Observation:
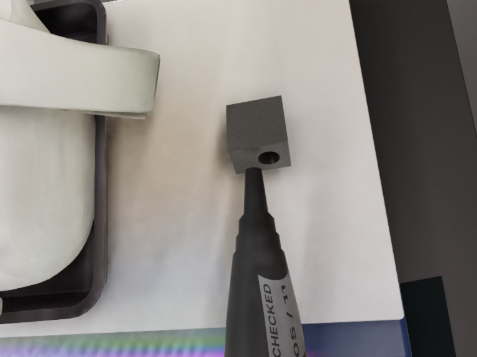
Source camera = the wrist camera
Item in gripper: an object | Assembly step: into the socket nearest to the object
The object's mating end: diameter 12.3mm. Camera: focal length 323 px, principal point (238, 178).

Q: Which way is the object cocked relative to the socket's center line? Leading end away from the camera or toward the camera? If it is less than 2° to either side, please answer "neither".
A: Toward
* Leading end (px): (253, 170)
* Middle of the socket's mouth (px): (268, 158)
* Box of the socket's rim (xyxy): [258, 151, 279, 164]
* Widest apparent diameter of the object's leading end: 17 px
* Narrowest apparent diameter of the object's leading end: 6 px
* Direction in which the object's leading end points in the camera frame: [-0.04, -0.94, 0.33]
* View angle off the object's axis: 69°
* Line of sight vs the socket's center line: 54°
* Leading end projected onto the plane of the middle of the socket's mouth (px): (252, 156)
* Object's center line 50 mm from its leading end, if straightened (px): (258, 251)
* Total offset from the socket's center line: 10.6 mm
